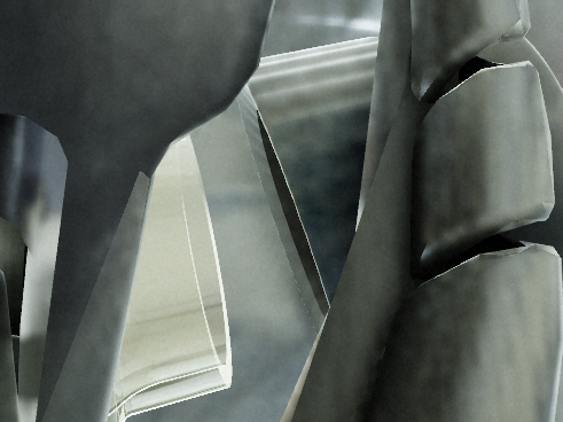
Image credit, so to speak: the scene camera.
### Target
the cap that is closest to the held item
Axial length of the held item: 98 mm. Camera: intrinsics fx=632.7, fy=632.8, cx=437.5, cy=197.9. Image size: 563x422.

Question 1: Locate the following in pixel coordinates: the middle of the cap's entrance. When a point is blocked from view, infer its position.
[289, 234]
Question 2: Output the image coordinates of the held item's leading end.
[201, 249]
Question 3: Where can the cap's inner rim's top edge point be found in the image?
[239, 90]
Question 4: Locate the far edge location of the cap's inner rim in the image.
[281, 235]
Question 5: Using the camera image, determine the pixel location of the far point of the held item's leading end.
[191, 251]
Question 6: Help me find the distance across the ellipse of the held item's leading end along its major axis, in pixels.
279 px
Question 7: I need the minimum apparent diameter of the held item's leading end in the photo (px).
25 px
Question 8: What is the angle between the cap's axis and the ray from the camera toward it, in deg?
86 degrees
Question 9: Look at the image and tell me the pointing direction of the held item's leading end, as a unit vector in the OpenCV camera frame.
[0.89, -0.16, 0.43]
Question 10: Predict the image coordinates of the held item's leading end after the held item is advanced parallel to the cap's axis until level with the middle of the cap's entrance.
[286, 221]
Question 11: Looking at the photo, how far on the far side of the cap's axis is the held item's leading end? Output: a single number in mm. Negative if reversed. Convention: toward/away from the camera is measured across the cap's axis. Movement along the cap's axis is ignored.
-2.1
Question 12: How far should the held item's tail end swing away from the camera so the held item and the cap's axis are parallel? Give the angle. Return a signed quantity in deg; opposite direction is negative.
8
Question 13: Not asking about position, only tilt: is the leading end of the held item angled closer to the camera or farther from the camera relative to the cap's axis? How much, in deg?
Farther, 8 degrees
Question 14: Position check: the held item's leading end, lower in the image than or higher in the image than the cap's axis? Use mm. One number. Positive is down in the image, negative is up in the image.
-1.7
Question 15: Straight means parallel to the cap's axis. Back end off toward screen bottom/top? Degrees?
Toward screen top, 8°
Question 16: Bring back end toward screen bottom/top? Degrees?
Toward screen bottom, 8°
